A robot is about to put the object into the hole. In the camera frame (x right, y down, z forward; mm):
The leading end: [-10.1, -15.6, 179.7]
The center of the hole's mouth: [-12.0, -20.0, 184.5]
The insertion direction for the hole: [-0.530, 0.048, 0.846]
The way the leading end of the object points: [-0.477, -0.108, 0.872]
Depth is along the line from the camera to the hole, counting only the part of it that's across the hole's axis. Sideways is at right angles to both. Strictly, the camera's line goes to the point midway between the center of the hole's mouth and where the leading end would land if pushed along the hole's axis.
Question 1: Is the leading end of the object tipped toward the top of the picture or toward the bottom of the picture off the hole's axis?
up

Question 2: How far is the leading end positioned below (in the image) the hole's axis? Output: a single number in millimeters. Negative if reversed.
4.2

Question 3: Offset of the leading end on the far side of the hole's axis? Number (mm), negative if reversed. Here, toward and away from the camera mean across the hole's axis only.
-2.1

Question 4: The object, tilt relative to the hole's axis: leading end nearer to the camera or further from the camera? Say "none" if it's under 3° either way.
further
